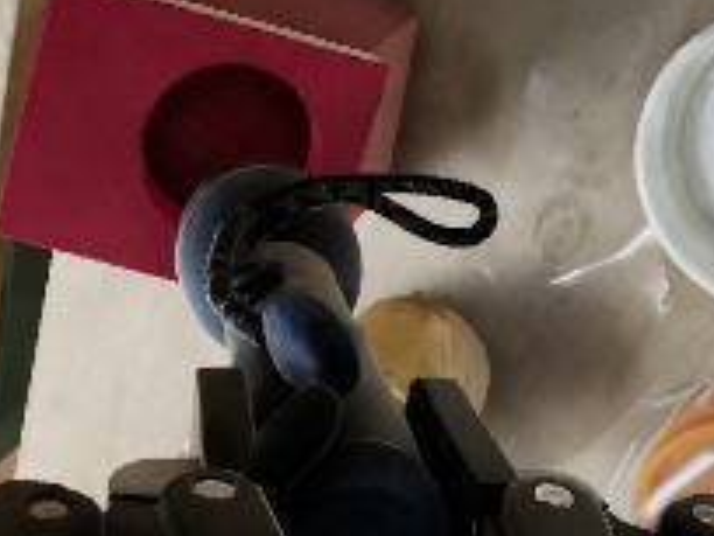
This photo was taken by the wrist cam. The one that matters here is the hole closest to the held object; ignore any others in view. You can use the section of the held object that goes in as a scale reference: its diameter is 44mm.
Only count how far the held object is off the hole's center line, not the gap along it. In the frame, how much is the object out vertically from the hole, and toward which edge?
19.1 mm, toward the bottom edge
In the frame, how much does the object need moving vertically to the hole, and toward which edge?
19.1 mm, toward the top edge
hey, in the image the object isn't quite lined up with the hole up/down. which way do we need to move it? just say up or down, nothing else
up
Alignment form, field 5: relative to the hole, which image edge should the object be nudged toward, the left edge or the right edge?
Left edge
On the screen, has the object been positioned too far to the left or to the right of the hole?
It has been positioned too far to the right.
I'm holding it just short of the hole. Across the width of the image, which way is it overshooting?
To the right.
